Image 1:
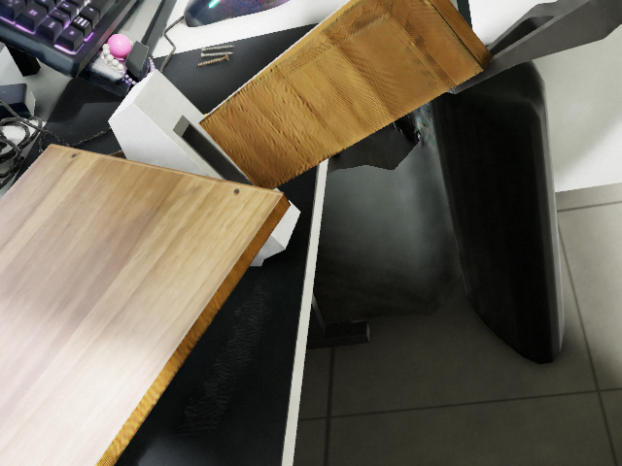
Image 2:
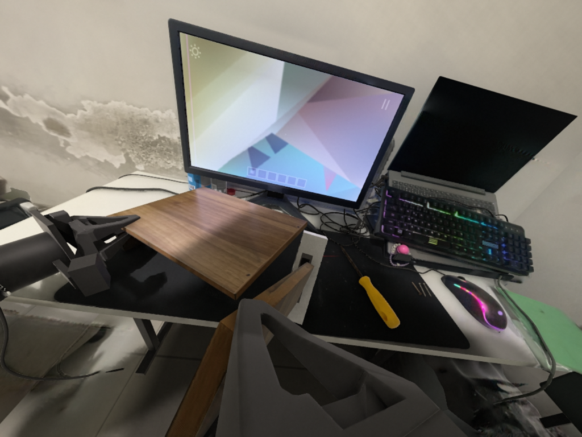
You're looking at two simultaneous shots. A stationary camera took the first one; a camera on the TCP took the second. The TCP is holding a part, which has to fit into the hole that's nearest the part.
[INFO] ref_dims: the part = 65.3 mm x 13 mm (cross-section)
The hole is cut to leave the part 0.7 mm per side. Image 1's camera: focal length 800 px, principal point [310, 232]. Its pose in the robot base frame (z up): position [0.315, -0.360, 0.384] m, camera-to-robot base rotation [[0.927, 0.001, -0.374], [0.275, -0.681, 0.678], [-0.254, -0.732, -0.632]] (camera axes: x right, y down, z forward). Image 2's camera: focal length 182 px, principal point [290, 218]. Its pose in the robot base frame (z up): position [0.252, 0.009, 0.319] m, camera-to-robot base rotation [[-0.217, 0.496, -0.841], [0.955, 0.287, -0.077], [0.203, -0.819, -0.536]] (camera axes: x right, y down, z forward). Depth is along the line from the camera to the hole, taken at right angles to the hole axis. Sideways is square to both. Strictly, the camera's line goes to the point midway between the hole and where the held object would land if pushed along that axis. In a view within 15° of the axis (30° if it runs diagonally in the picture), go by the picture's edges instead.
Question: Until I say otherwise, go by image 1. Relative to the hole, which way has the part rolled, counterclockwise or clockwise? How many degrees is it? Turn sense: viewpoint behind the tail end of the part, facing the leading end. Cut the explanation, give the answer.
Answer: 9° clockwise

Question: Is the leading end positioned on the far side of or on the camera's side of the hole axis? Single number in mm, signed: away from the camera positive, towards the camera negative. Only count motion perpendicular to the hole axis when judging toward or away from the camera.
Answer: 2.4

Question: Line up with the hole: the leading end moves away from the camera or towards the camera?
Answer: towards

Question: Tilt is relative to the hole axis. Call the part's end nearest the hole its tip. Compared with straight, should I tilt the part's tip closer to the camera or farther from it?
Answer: Closer to the camera.

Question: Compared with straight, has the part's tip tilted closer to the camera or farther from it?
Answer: Farther from the camera.
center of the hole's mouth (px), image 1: [220, 163]
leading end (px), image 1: [236, 154]
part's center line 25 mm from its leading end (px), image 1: [254, 141]
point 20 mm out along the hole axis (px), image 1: [239, 152]
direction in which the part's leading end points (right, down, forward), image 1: [-0.56, 0.25, 0.79]
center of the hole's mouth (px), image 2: [300, 278]
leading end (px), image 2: [301, 283]
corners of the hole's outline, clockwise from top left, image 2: [302, 257], [310, 260], [299, 298], [290, 295]
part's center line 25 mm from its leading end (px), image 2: [297, 287]
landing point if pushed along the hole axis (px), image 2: [301, 279]
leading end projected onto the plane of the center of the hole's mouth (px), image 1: [222, 162]

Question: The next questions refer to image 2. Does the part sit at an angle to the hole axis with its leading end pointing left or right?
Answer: right

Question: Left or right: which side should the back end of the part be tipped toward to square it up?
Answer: Right

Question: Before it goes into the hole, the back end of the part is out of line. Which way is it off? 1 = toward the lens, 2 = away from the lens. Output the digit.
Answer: 1

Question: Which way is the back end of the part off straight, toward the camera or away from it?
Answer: Toward the camera, by 9°.
